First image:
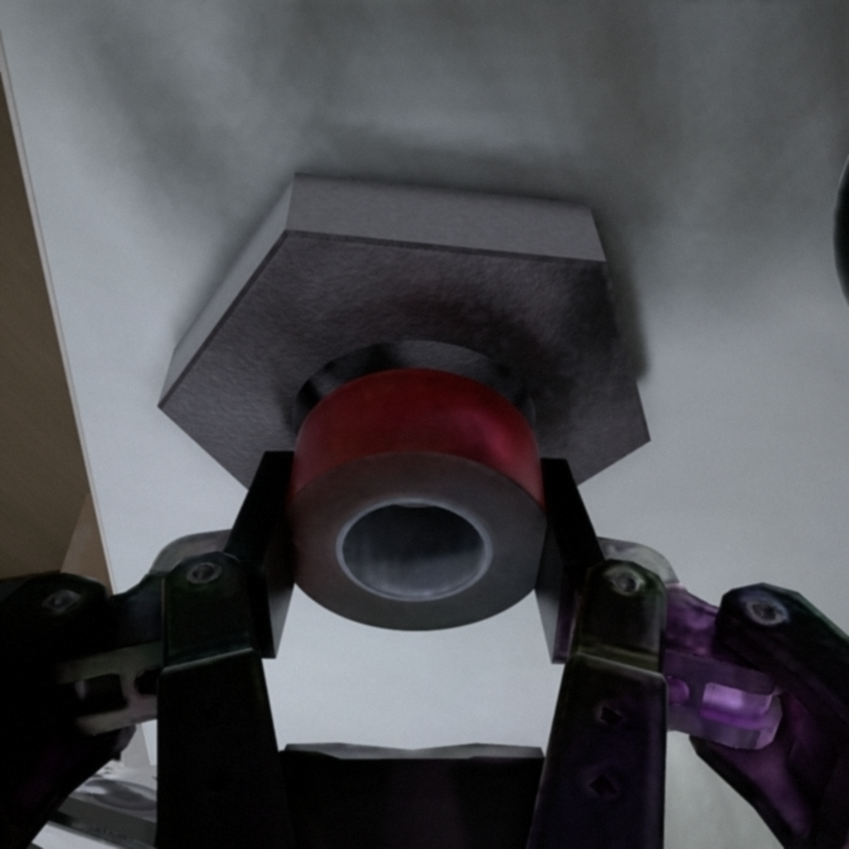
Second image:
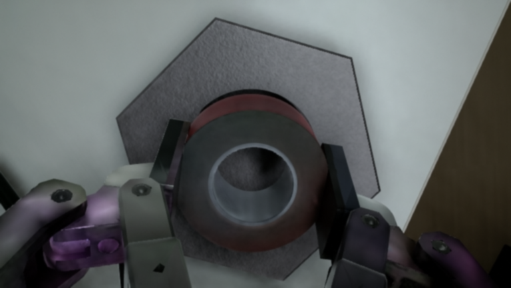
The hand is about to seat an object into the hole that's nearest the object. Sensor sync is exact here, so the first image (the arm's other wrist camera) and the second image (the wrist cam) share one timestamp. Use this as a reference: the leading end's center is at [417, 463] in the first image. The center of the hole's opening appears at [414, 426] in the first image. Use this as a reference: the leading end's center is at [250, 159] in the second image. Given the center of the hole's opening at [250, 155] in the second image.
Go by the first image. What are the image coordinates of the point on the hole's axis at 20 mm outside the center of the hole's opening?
[416, 501]
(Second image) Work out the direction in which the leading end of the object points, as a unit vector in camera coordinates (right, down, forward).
[-0.04, -0.33, 0.94]
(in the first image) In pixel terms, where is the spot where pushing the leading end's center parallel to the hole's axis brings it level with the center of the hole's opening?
[416, 426]
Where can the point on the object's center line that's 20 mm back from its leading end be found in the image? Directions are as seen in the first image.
[415, 533]
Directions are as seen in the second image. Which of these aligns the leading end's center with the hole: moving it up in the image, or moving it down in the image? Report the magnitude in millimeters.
down, 0.2 mm
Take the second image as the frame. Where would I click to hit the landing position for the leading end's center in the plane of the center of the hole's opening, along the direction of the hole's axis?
[249, 155]
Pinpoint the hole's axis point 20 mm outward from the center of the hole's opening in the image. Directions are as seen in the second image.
[252, 164]
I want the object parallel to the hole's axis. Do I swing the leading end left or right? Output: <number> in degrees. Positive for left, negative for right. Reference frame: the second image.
0
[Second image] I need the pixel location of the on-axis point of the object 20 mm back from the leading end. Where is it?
[251, 180]
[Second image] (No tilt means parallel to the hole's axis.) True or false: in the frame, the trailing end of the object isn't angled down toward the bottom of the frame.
False
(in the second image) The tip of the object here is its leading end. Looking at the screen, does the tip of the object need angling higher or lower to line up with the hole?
Lower
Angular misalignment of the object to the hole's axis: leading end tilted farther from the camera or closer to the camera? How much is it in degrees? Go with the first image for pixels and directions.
farther, 11 degrees
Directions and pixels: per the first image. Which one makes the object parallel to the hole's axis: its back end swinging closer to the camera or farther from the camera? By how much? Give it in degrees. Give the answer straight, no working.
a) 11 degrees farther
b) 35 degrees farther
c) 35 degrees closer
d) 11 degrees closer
a
